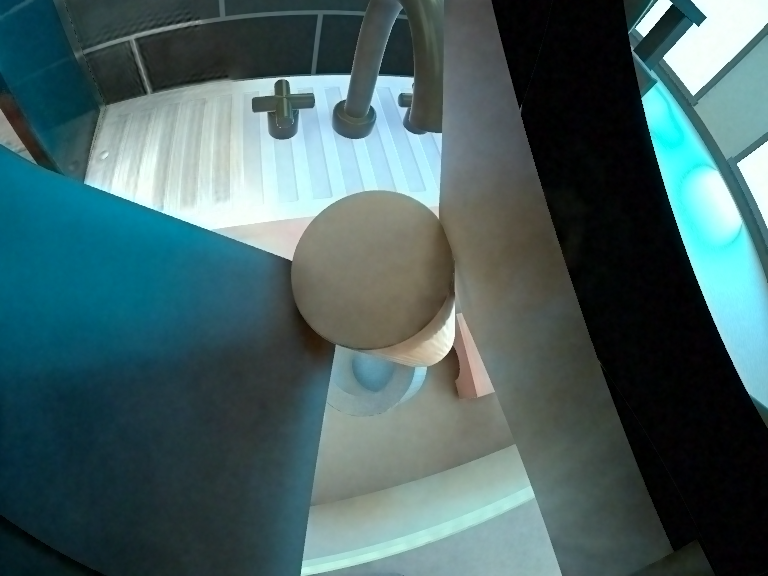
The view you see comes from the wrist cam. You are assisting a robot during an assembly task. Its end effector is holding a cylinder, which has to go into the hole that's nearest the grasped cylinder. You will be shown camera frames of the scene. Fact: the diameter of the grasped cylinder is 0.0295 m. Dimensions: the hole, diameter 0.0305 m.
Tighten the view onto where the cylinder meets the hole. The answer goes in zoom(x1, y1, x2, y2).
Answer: zoom(240, 150, 590, 500)
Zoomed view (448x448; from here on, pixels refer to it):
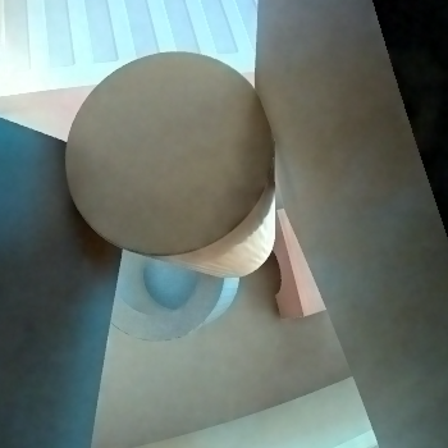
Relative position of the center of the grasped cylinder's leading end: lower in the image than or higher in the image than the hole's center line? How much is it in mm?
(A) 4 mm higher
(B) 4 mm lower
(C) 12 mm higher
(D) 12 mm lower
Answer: C
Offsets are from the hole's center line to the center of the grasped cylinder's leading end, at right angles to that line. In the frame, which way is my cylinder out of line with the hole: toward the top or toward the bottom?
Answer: top
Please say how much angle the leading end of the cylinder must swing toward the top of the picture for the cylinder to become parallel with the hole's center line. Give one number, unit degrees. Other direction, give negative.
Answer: 0.5
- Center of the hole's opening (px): [154, 270]
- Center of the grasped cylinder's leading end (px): [229, 233]
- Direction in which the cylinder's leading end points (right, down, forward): [0.20, 0.25, 0.95]
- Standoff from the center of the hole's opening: 1 mm
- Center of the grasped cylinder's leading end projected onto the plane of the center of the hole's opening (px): [230, 233]
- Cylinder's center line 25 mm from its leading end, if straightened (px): [221, 222]
